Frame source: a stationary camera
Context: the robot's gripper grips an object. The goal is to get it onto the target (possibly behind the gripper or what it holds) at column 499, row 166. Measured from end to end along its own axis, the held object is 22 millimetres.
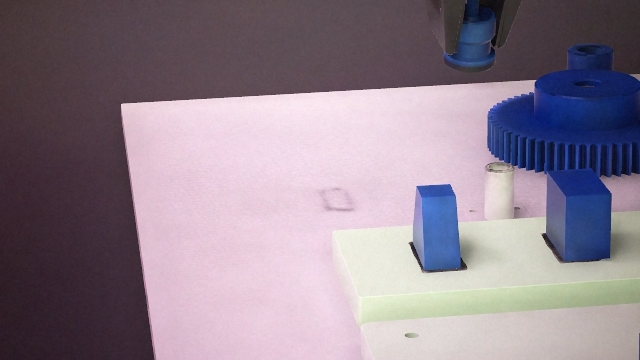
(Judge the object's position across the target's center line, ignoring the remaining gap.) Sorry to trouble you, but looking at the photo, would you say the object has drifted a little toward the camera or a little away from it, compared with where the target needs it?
toward

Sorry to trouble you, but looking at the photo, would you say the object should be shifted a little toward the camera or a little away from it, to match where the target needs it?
away

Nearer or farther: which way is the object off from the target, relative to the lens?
Nearer

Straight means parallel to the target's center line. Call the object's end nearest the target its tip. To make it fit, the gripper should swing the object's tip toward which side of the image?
Right

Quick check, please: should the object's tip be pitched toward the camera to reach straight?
Yes

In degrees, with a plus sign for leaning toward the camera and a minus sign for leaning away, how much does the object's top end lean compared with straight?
+11°

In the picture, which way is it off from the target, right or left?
left

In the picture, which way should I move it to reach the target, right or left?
right

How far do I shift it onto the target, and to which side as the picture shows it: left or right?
9 mm to the right
